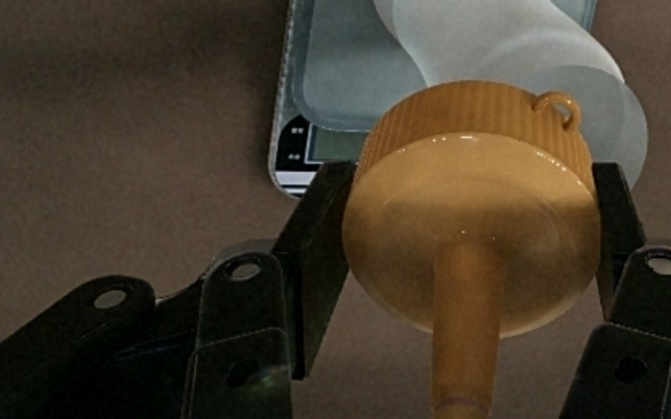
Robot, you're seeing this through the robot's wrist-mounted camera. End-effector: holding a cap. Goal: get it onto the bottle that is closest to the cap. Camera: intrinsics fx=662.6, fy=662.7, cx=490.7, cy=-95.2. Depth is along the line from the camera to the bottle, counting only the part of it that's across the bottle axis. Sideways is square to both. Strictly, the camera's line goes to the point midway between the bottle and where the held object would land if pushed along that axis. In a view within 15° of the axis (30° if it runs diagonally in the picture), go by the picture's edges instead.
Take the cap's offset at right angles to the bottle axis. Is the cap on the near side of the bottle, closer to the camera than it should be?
Yes
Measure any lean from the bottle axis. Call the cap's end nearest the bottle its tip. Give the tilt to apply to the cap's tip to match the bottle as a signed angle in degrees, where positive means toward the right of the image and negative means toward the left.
-17°
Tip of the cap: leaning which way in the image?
Right
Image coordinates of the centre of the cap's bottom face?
(476, 181)
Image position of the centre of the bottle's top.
(542, 127)
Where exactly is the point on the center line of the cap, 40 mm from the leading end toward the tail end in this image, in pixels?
(465, 348)
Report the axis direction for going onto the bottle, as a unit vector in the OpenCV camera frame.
[-0.24, -0.20, 0.95]
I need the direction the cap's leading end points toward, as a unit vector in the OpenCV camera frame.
[0.02, -0.32, 0.95]
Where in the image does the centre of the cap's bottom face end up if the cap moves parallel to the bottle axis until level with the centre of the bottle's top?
(458, 133)
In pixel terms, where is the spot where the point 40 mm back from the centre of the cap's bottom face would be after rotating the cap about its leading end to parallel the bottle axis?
(528, 321)
